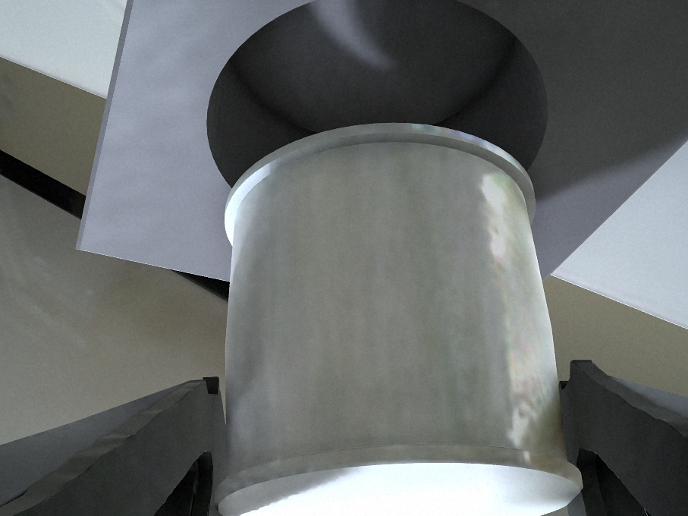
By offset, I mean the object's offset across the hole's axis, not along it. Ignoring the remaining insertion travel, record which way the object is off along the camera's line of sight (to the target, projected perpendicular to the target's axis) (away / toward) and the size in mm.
Away, 8.4 mm
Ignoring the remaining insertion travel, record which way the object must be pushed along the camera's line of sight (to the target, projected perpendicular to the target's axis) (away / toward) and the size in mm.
Toward, 8.4 mm
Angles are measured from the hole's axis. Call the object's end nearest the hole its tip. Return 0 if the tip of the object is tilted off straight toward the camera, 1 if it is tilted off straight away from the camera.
0
